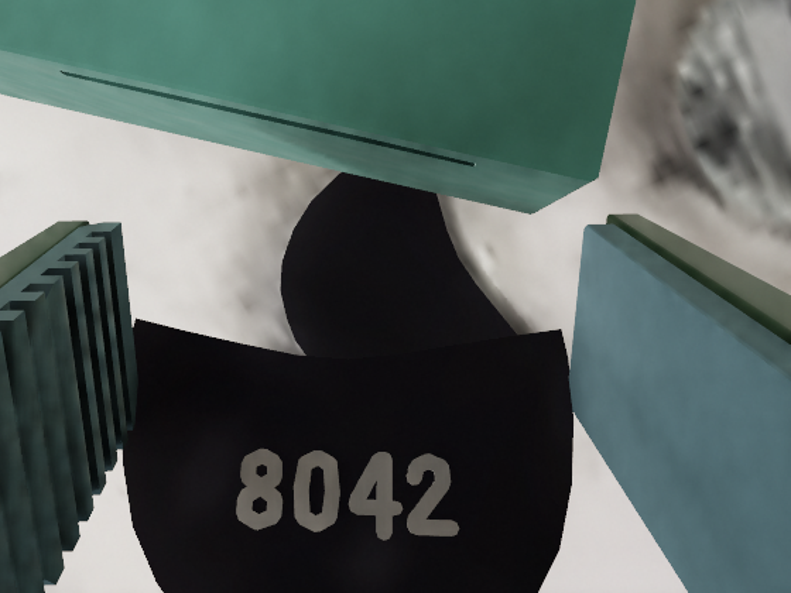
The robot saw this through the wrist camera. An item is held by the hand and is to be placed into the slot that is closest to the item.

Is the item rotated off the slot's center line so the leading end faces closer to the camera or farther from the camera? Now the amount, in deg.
farther, 16°
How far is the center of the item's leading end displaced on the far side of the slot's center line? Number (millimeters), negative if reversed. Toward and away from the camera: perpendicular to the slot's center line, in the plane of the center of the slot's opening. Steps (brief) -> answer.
Leading end at (348, 321), slot at (264, 117)
Gap along the axis ≈ 22.6 mm
Pushed straight in, it lands at (389, 145)
Its miss has a component of 2.9 px closer to the camera
Scale that way ≈ 1.82 px/mm
Offset = 2.9 / 1.82 = 1.6 mm
Answer: -1.6
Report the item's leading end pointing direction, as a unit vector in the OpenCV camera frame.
[0.04, -0.94, 0.33]
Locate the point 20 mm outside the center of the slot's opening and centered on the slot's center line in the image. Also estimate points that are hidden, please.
(227, 271)
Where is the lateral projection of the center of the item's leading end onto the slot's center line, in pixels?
(222, 291)
